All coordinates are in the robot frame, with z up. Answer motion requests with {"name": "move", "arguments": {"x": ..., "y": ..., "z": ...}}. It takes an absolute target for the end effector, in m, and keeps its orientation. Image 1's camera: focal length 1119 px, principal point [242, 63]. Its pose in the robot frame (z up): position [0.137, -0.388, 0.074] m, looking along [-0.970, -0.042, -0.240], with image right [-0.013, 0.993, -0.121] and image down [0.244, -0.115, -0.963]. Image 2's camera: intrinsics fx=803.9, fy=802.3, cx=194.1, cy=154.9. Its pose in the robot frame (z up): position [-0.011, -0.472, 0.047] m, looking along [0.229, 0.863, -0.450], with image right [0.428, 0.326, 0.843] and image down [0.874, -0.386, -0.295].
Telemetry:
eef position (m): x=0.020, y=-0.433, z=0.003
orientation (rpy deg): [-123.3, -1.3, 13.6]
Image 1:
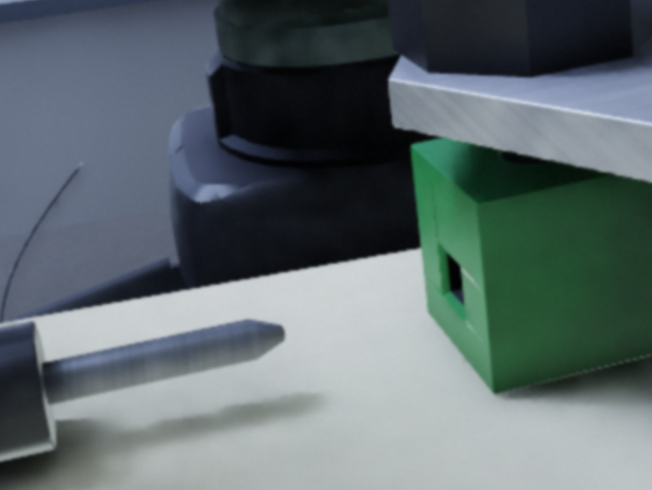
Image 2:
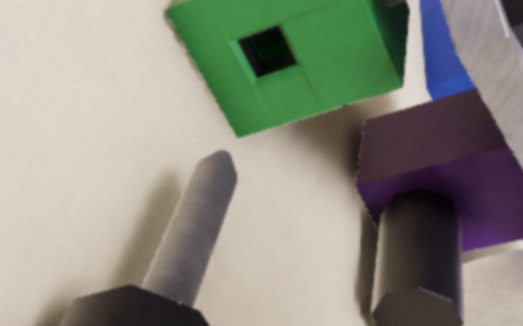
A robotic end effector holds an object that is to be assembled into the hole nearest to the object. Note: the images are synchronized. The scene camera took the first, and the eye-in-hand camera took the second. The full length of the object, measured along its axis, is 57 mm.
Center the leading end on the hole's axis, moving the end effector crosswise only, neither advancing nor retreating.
{"name": "move", "arguments": {"x": 0.019, "y": -0.433, "z": 0.004}}

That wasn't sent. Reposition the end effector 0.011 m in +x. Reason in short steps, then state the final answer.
Now at x=0.020, y=-0.433, z=0.003
Move by x=0.011, y=0.000, z=0.000
x: 0.020 + 0.011 = 0.031
y: -0.433 + 0.000 = -0.433
z: 0.003 + 0.000 = 0.003
=> {"name": "move", "arguments": {"x": 0.031, "y": -0.433, "z": 0.003}}

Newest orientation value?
[-123.3, -1.3, 13.6]
